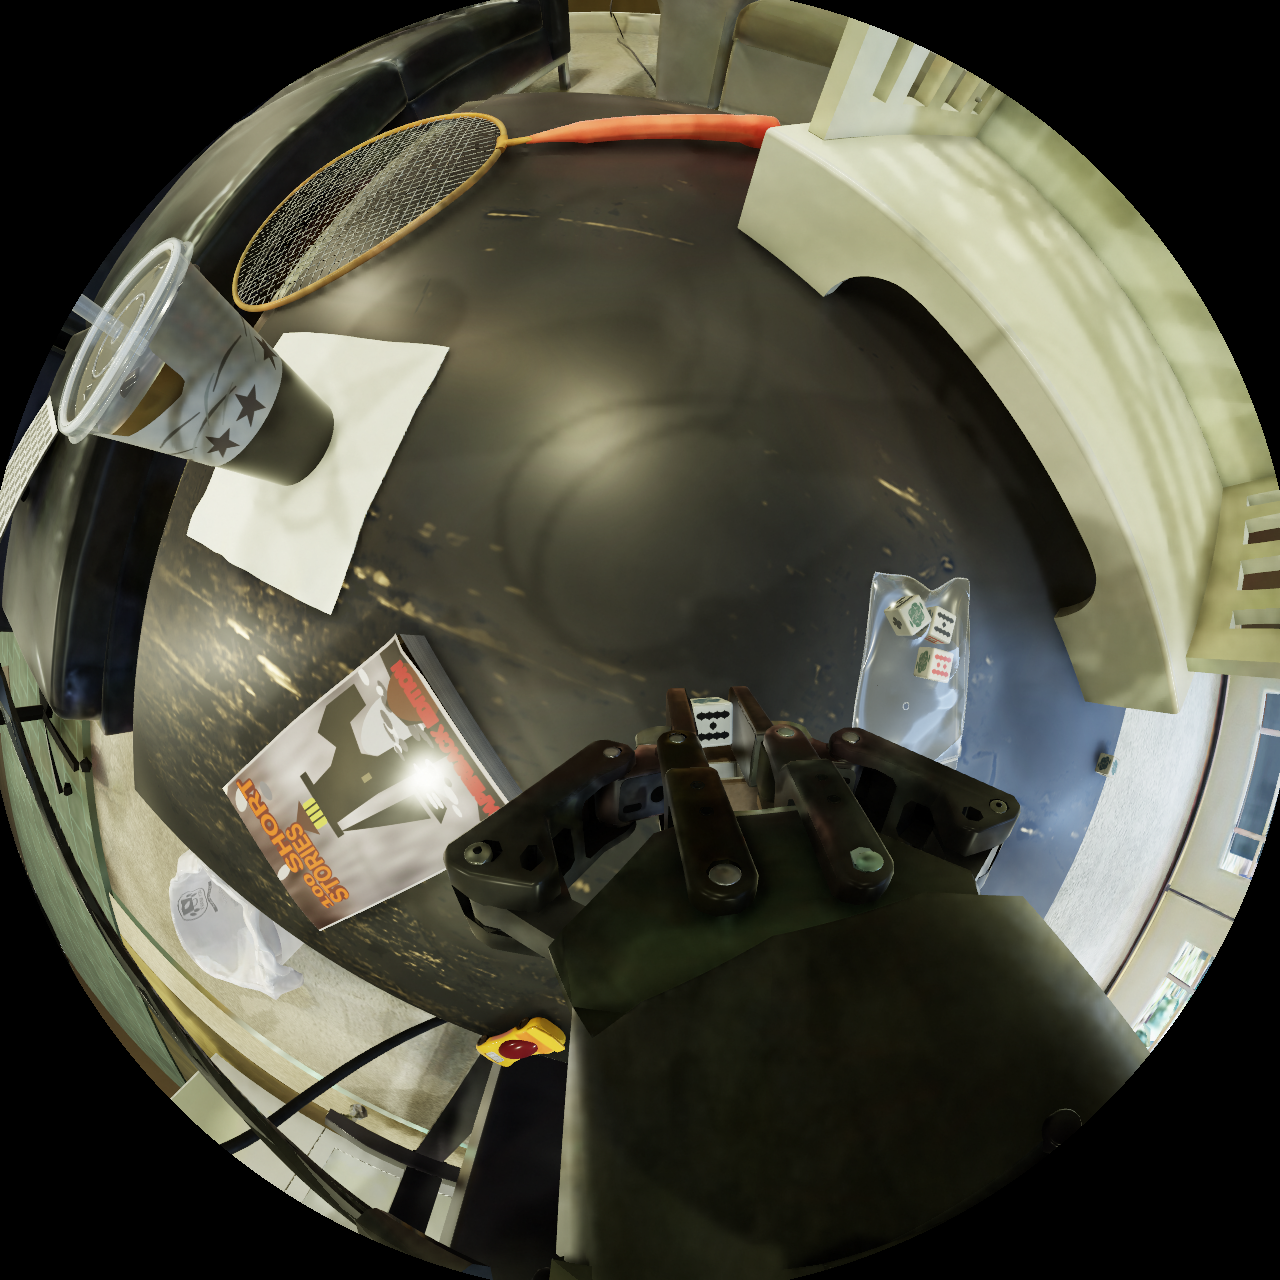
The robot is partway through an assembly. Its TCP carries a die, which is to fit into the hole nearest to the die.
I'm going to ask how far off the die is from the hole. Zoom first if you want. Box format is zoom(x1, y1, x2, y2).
zoom(650, 660, 800, 810)
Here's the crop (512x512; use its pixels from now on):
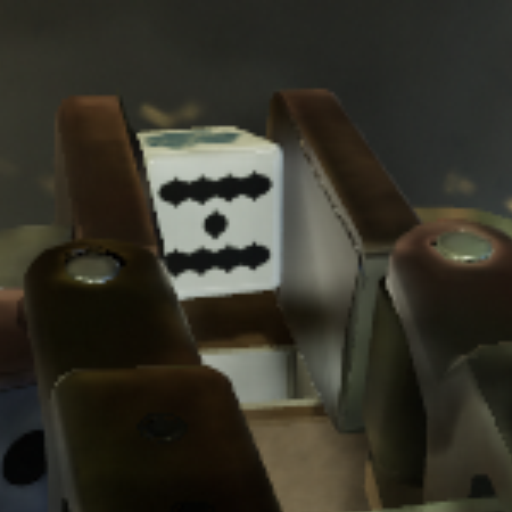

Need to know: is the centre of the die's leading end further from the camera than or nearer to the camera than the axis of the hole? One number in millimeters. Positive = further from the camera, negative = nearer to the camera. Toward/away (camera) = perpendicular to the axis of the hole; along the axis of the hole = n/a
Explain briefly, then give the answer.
Leading end at [192, 281], hole at [232, 377]
Gap along the axis ≈ 9.9 mm
Pushed straight in, it lands at [191, 367]
Its miss has a component of 9.5 px further from the camera
Scale that way ≈ 2.64 px/mm
Offset = 9.5 / 2.64 = 3.6 mm
Answer: 3.6

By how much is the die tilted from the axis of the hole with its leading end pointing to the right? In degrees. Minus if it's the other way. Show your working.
Leading end at [192, 281]
10 mm back along its center line: [191, 191]
If it were straight, that would be at [192, 191]
The difference has a component of 0.5 px to the left
At about 9.26 px/mm, that's 0.5 / 9.26 = 0.1 mm
Its back end leans asin(0.1 / 10) = 1° that way, so its leading end points to the right
Answer: 1

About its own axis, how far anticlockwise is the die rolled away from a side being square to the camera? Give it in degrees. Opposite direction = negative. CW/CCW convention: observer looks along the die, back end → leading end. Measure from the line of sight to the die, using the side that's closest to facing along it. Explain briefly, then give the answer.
Across its leading end, its midline runs from [122, 287] to [259, 275]
Square to the camera, that would run from [120, 281] to [263, 280]
So it's rolled about 17° anticlockwise
Answer: 17

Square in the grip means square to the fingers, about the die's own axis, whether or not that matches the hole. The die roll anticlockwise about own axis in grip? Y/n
yes

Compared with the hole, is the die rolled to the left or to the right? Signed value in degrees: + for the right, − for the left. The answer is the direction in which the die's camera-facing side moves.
9

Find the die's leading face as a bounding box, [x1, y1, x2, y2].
[104, 259, 285, 305]

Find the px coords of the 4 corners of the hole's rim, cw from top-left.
[141, 357], [295, 350], [331, 397], [160, 407]

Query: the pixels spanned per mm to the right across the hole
9.3

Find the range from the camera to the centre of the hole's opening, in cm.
16.9 cm
